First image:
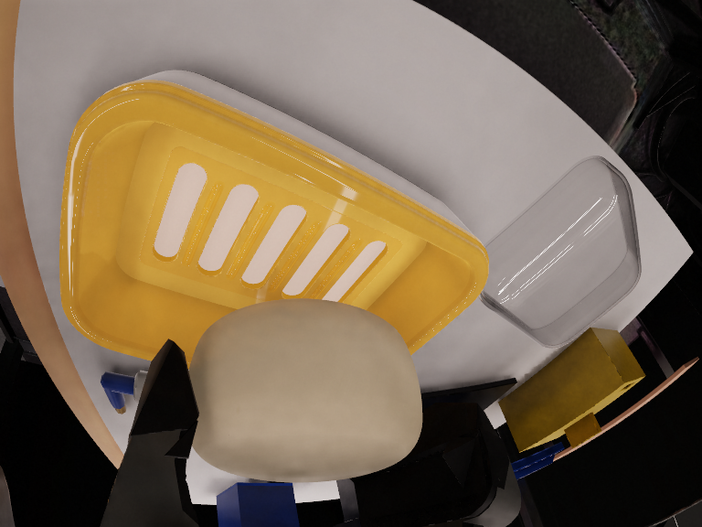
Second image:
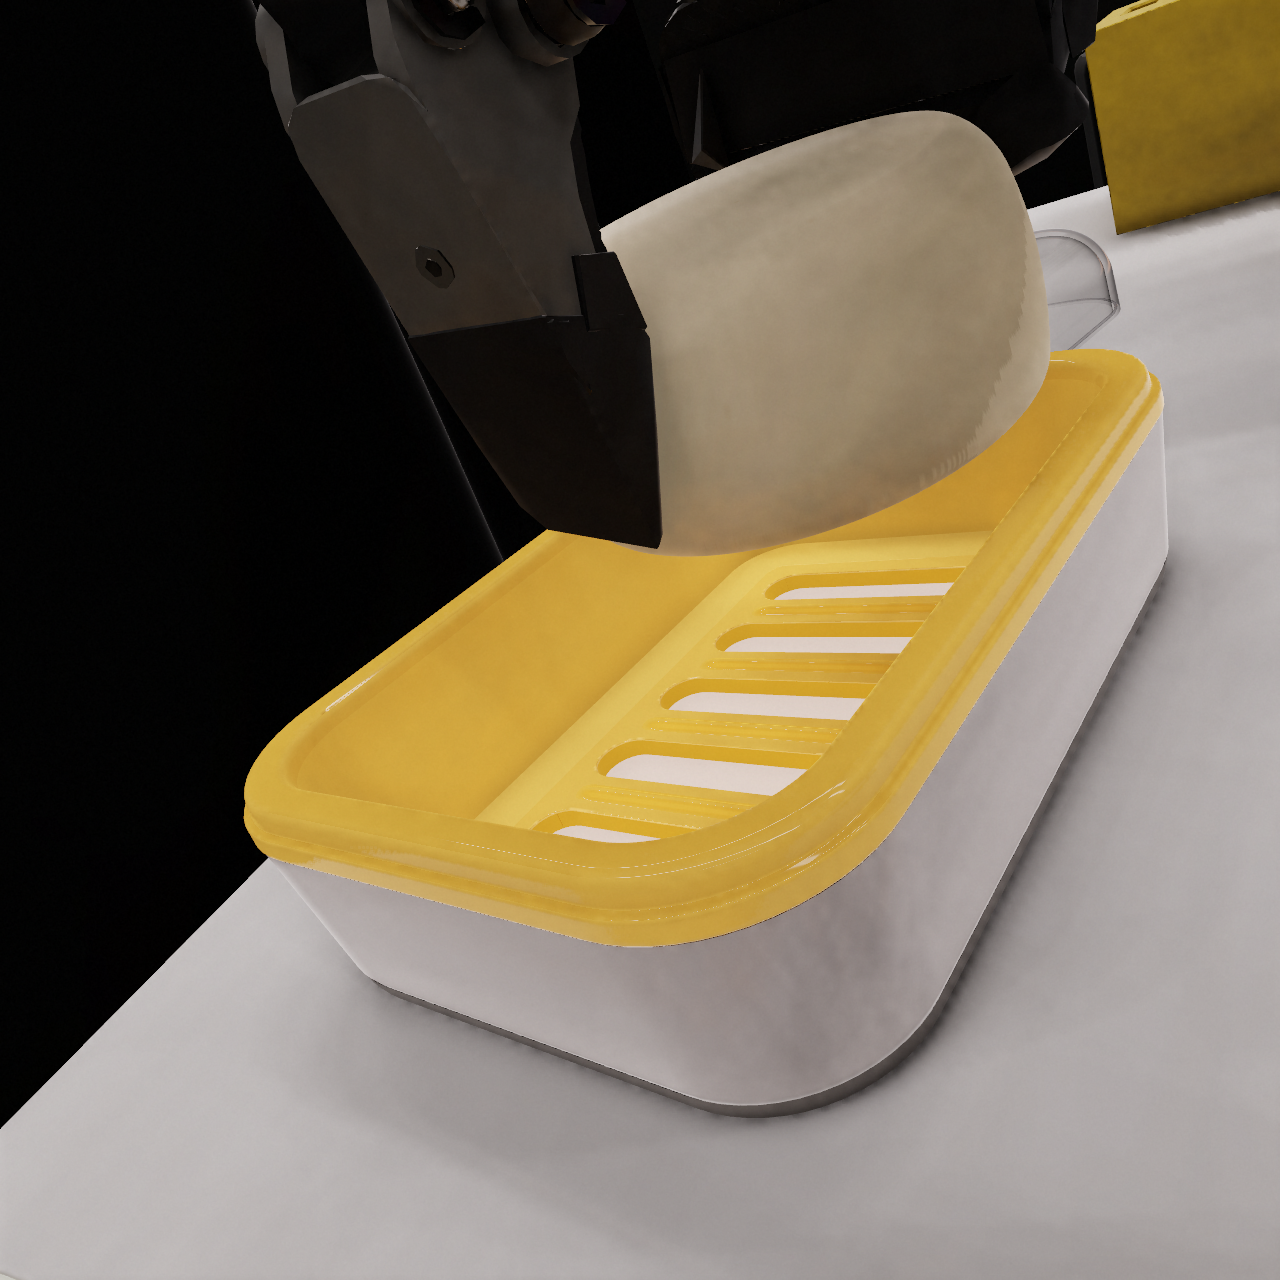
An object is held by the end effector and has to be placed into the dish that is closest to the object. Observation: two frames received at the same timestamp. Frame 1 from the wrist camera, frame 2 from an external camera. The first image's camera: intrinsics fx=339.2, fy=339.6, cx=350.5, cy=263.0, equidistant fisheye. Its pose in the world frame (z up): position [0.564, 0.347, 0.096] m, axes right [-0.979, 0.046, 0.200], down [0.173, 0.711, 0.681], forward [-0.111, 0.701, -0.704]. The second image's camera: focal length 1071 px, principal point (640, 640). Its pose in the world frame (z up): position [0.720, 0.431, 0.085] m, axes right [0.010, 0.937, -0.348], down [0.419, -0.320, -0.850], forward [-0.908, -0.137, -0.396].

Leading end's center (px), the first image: (301, 362)
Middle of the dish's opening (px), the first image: (273, 310)
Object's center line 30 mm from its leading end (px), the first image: (305, 454)
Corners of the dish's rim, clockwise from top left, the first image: (98, 98), (493, 275), (356, 392), (74, 333)
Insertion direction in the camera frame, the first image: [-0.20, -0.68, 0.70]
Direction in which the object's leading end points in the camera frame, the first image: [-0.10, -0.67, 0.73]
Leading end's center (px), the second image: (806, 436)
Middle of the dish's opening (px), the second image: (716, 544)
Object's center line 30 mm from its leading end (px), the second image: (735, 225)
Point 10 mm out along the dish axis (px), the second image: (692, 480)
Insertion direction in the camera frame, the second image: [0.35, 0.85, 0.40]
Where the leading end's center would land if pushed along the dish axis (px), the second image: (824, 494)
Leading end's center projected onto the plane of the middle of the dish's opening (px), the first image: (298, 339)
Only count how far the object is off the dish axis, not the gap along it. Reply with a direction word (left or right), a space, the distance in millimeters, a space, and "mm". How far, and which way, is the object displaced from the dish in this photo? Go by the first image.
right 6.9 mm
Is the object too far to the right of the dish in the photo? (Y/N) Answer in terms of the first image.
Y
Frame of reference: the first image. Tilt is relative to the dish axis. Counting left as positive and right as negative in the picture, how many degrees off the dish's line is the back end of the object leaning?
6°
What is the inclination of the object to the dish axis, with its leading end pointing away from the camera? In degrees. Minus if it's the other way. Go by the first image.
1
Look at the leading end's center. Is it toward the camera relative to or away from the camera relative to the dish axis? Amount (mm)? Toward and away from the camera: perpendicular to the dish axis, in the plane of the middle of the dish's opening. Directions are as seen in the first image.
Away, 16.0 mm
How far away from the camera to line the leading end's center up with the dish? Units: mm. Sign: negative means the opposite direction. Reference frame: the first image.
-16.0
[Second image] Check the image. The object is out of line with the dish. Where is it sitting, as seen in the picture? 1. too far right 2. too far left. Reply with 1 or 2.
1
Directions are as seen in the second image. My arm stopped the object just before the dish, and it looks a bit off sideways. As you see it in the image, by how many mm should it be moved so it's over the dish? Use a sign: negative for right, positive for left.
+16.7 mm
